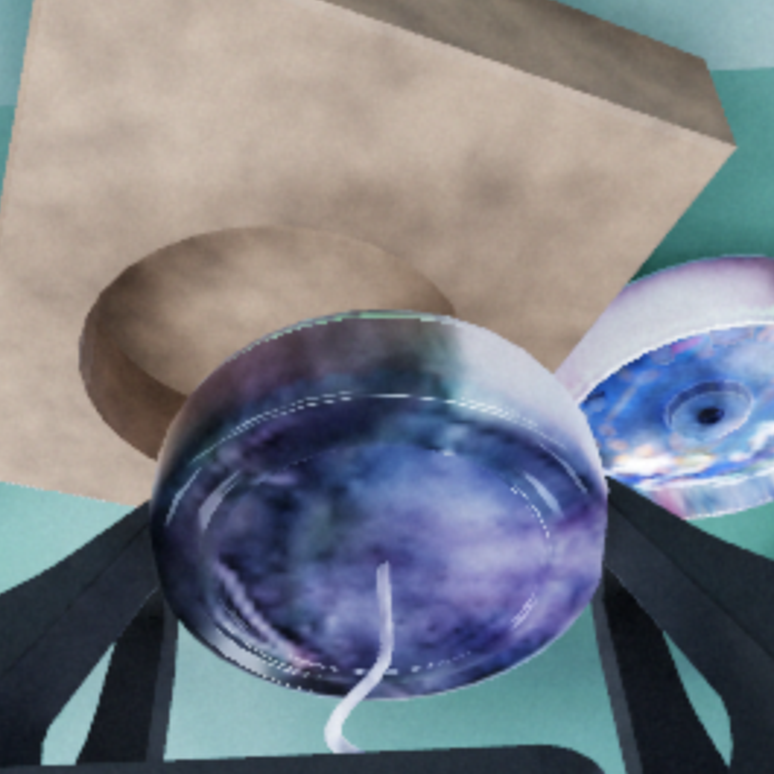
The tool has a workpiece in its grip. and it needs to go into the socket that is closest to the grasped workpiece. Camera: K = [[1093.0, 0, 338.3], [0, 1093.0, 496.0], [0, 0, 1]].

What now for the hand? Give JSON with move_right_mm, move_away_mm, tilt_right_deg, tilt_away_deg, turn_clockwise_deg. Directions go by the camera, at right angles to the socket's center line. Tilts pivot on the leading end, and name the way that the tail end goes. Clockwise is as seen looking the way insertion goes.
{"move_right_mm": -15.7, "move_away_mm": 11.7, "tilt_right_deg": 1, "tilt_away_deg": 11, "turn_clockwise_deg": 0}
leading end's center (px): (376, 483)
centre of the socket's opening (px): (276, 377)
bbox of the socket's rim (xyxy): [78, 226, 470, 489]
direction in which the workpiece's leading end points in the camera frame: [0.00, -0.69, 0.73]
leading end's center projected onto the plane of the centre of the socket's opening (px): (368, 328)
